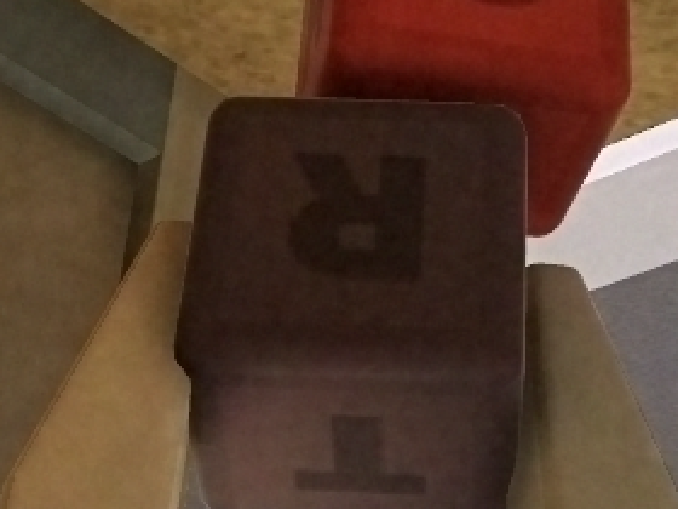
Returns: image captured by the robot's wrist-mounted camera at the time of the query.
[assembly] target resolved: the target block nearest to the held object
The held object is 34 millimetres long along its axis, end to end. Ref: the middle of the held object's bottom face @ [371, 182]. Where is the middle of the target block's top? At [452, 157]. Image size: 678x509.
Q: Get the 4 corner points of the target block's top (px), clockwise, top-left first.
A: [339, 57], [628, 103], [550, 246], [291, 207]

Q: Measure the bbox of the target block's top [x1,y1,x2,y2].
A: [291, 57, 628, 246]

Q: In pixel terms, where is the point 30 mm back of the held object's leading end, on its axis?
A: [353, 417]

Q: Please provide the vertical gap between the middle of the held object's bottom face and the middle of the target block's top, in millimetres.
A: 4.1 mm

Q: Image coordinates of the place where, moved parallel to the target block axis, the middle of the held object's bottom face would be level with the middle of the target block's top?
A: [373, 152]

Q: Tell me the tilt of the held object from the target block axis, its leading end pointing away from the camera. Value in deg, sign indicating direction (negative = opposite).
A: +5

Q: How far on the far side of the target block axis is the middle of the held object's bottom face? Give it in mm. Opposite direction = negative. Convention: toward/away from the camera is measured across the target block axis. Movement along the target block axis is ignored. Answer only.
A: -0.4

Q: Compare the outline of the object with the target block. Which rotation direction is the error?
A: Counterclockwise

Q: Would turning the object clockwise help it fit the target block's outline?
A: Yes.

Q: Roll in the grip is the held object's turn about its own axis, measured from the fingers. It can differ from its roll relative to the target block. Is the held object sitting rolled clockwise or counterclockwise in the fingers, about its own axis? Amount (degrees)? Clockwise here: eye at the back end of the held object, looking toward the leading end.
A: Counterclockwise, 8 deg

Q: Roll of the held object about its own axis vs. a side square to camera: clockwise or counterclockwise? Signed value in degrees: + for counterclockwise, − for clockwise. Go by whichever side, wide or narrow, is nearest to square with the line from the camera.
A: +4
